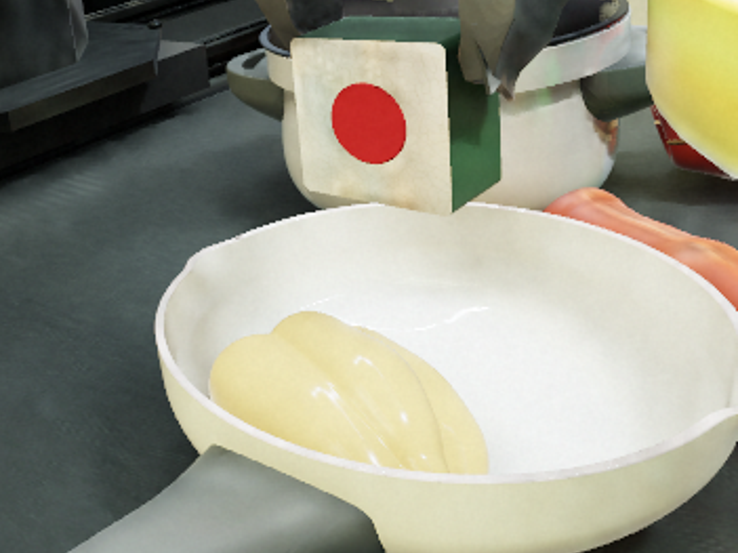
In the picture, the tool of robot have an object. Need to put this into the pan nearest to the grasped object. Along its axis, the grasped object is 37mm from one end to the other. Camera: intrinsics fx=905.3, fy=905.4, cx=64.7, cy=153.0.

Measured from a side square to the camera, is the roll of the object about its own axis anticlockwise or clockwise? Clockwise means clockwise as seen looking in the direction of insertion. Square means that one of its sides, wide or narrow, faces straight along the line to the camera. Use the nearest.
Clockwise
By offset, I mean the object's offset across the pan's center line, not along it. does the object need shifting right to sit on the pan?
yes
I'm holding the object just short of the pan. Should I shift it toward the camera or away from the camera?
I should shift it toward the camera.
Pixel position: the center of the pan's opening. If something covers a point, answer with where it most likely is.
(419, 308)
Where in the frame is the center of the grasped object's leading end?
(399, 187)
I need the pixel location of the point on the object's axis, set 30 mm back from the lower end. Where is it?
(391, 59)
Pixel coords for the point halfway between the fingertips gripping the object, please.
(393, 92)
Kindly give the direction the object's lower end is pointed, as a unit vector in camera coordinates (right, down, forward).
[0.17, 0.94, 0.30]
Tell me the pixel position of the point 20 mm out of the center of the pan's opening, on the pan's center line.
(414, 224)
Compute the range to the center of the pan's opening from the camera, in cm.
21.5 cm
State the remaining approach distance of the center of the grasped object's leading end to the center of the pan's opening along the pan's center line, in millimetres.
22 mm
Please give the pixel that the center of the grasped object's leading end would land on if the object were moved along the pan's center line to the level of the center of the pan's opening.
(404, 275)
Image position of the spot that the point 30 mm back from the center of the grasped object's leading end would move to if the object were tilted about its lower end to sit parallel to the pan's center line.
(392, 59)
